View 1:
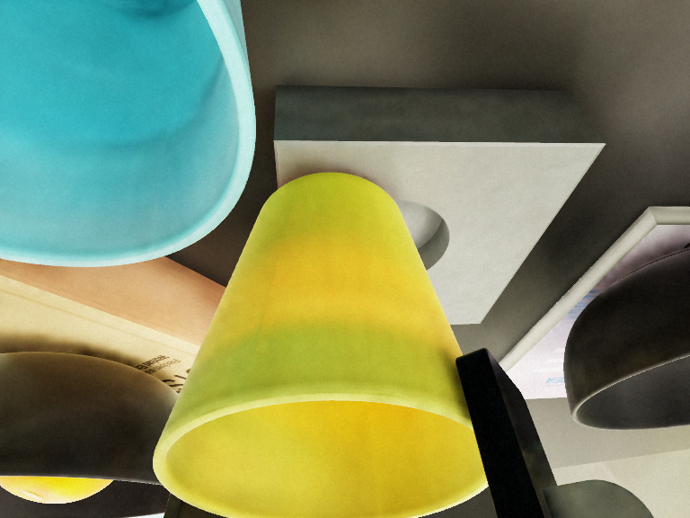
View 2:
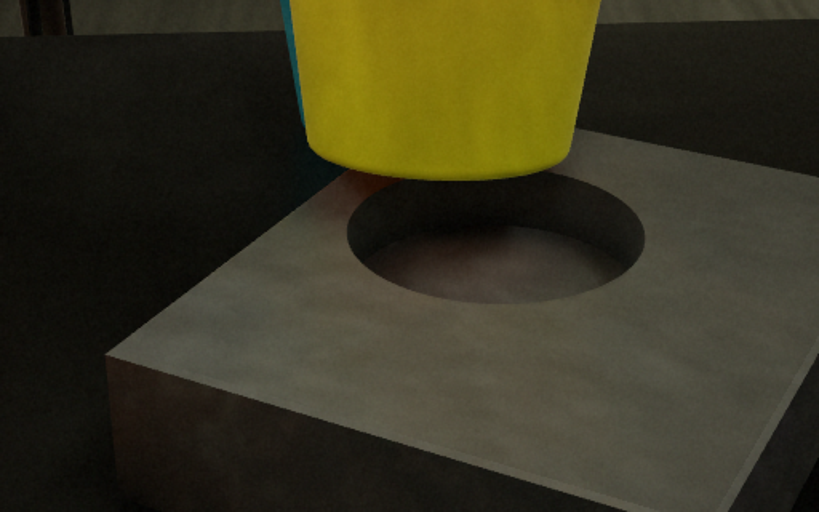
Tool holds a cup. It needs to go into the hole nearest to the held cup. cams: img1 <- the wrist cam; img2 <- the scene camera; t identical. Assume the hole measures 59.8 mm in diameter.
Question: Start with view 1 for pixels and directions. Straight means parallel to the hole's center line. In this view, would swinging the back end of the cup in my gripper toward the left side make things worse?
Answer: Yes

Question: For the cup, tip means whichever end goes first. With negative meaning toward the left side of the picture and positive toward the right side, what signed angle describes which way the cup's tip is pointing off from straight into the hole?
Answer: +2°

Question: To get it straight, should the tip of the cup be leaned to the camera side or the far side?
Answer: Lean it 11° to the camera side.

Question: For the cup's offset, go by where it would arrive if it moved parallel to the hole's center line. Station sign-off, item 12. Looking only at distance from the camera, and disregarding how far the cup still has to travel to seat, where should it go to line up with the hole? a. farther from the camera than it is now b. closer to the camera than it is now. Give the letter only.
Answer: a

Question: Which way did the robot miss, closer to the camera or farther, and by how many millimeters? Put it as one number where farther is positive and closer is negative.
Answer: -20.6 mm

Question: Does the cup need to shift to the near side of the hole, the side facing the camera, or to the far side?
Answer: far

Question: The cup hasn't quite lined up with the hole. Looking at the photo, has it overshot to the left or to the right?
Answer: It has overshot to the left.

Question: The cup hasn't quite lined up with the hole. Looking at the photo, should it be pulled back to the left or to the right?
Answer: It should be pulled back to the right.
